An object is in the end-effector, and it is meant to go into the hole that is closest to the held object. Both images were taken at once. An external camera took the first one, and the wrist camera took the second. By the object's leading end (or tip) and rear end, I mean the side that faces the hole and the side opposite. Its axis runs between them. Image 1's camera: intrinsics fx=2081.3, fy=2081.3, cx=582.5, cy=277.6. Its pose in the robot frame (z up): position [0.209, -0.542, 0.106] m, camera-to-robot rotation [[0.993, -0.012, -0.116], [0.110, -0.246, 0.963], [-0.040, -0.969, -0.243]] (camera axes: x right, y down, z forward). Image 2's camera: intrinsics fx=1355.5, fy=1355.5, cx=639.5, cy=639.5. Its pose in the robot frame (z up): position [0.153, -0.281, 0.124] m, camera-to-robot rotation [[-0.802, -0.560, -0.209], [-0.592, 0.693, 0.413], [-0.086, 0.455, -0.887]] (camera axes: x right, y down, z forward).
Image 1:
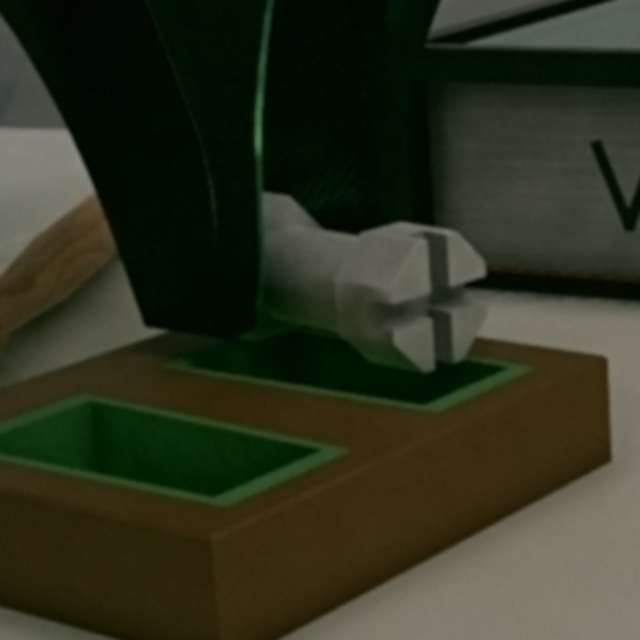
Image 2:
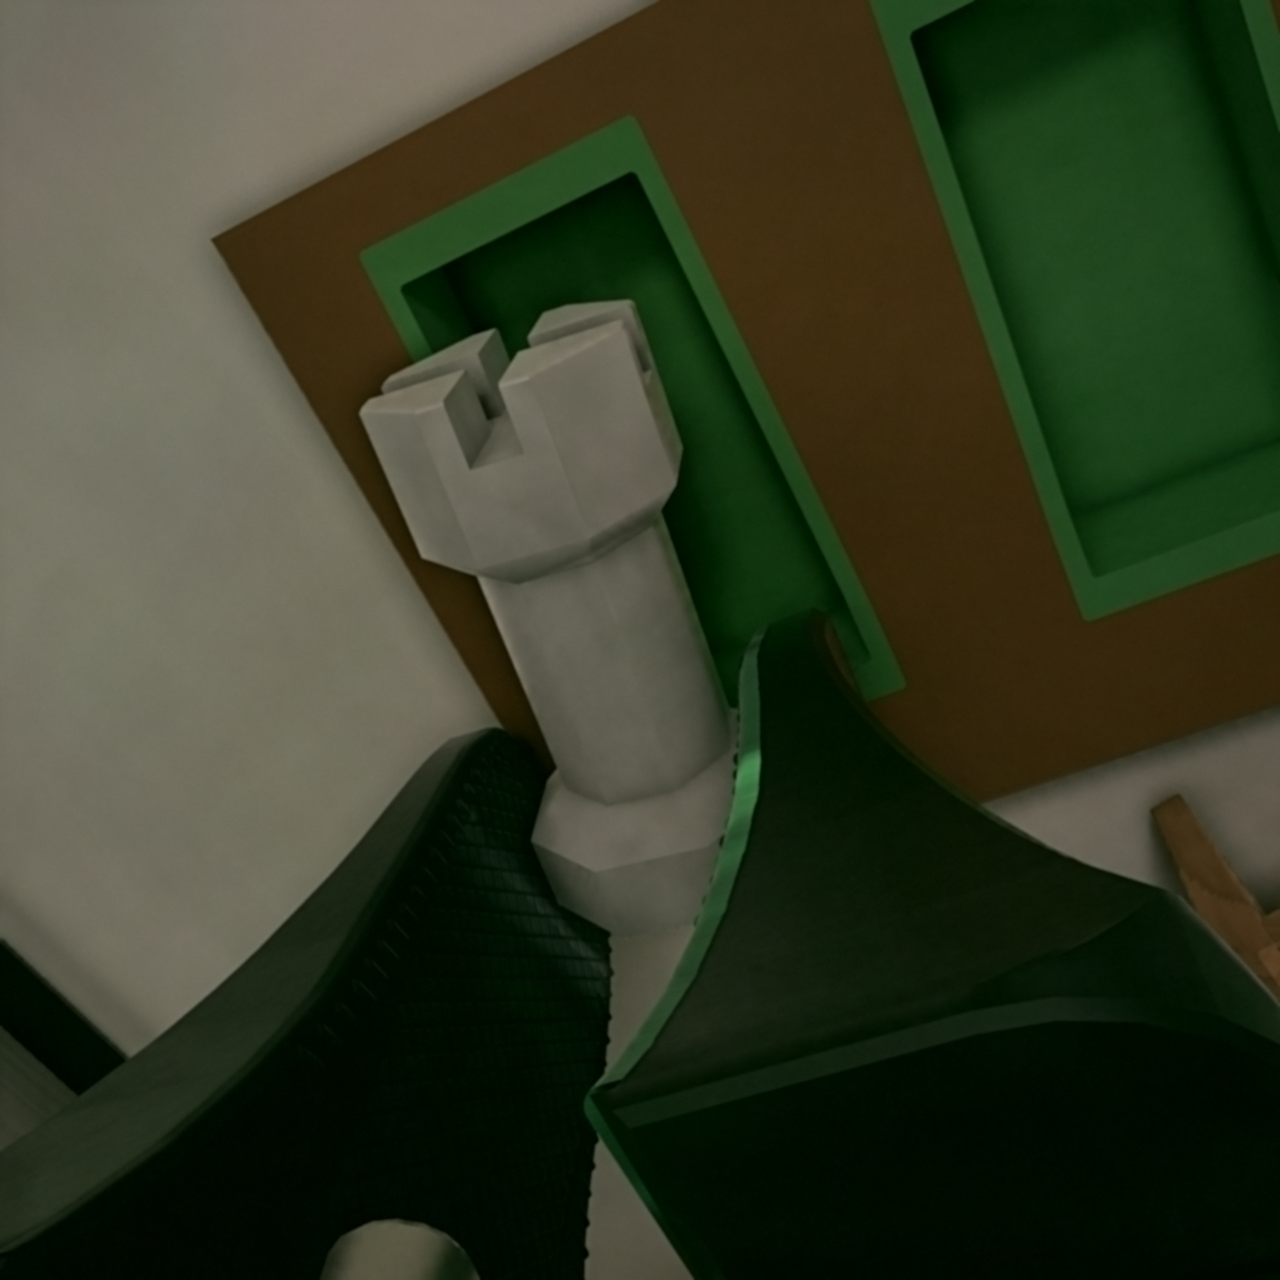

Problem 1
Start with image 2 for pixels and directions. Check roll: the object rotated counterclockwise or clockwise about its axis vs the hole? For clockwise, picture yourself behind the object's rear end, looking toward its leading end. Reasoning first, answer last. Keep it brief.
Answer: Across its leading end, its midline runs from [549, 583] to [681, 546]
Matched to the hole, that would run from [552, 590] to [678, 539]
So it's rolled about 7° clockwise
Answer: Clockwise

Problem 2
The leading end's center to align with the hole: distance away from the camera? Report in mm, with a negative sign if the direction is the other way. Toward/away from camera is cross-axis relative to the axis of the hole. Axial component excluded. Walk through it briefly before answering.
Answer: Image 2: leading end at [614, 565], hole at [642, 485]
Image 1: leading end at [342, 350], hole at [347, 365]
Let g be the gap along the axis, d the offset away from image 2's camera, and s the offset to the right in image 2
s ≈ -0.6 mm
In image 2 it looks 7.2 mm out along the axis: 0.36 g + 0.93 d + 0.01 s = 7.2
In image 1 it looks 2.5 mm out along the axis: 0.96 g + 0.27 d - 0.05 s = 2.5
Solving: g = 0.4 mm, d = 7.6 mm
Answer: -7.6

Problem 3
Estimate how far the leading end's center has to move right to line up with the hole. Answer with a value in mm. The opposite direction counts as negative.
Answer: 0.6

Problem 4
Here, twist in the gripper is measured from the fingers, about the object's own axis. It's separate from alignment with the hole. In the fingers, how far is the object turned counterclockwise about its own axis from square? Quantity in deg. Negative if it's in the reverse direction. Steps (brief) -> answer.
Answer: Across its leading end, its midline runs from [549, 583] to [681, 546]
Square in the fingers, that would run from [552, 590] to [678, 539]
So it's rolled about 7° clockwise
Answer: -7
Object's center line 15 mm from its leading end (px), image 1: [336, 257]
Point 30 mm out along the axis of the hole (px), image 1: [334, 173]
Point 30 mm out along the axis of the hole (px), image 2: [602, 650]
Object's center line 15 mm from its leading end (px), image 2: [594, 644]
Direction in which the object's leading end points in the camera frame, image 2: [0.09, -0.45, 0.89]
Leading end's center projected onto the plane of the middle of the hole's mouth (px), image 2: [615, 563]
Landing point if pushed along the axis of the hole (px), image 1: [342, 352]

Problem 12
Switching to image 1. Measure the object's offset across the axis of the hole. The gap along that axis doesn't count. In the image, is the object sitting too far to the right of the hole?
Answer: No
